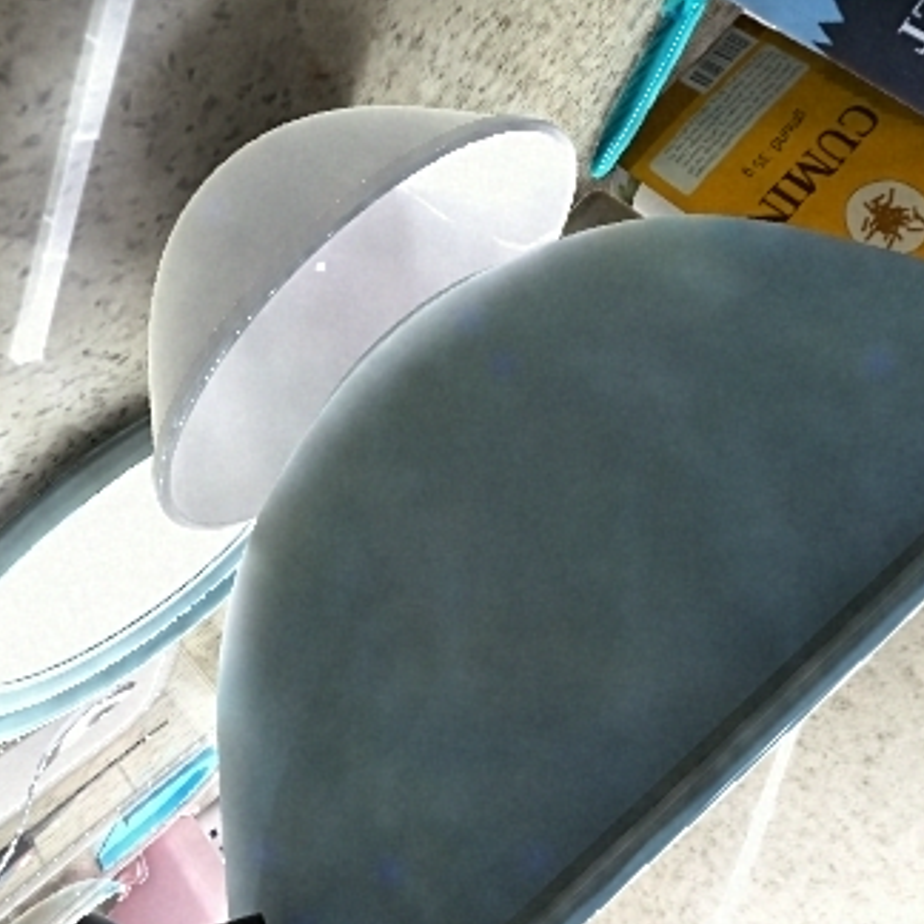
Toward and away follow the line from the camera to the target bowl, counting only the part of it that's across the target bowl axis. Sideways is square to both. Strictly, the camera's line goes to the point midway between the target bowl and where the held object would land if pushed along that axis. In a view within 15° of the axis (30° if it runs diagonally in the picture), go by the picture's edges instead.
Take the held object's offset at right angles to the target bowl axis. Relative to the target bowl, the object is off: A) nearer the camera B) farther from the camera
A

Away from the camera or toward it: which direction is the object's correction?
Away from the camera.

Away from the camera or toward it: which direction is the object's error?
Toward the camera.

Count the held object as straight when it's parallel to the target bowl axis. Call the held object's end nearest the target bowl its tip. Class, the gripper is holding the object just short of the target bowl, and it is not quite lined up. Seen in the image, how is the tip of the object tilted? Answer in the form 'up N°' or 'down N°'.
up 4.4°

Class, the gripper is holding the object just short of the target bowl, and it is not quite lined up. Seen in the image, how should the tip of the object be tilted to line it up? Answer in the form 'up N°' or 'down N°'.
down 4.4°

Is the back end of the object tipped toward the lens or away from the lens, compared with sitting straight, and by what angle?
Toward the lens, 10.8°

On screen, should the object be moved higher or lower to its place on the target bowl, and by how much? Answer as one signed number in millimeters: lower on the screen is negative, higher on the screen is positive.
-1.2 mm
